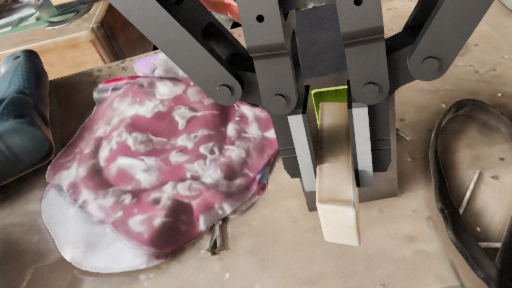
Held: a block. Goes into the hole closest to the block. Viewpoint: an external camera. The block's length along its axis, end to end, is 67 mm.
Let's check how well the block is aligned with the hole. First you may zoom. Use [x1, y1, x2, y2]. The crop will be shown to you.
[240, 18, 510, 288]
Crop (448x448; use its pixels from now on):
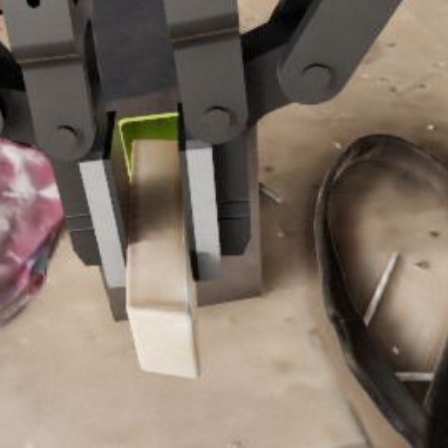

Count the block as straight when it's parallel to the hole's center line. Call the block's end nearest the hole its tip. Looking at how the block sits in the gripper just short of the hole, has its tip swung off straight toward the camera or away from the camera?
Its tip has swung 10° away from the camera.

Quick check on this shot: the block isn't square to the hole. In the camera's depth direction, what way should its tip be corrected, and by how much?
Toward the camera, 10°

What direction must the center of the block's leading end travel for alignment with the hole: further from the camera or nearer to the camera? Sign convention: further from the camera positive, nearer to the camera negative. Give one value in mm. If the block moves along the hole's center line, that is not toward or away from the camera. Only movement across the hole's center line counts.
-1.9

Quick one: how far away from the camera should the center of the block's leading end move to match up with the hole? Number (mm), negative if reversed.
-1.9

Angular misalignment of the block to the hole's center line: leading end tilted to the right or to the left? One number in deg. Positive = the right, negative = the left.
8

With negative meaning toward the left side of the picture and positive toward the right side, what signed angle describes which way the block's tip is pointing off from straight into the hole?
+8°
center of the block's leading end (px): (161, 164)
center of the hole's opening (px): (161, 151)
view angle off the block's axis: 35°
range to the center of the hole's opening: 20.7 cm
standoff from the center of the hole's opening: 3.2 mm
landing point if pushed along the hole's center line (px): (159, 156)
